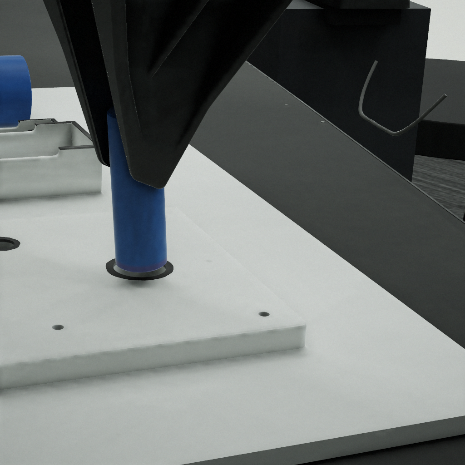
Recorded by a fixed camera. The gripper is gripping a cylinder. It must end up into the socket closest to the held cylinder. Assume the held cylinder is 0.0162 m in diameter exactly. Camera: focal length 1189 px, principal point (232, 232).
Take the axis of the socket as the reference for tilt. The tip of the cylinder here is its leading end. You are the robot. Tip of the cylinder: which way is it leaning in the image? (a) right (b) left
a
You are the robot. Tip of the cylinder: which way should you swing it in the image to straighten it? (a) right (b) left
b
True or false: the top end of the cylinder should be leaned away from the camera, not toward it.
True
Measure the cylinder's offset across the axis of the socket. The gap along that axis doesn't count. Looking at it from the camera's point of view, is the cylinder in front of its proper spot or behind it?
front
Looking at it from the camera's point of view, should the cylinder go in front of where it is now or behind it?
behind
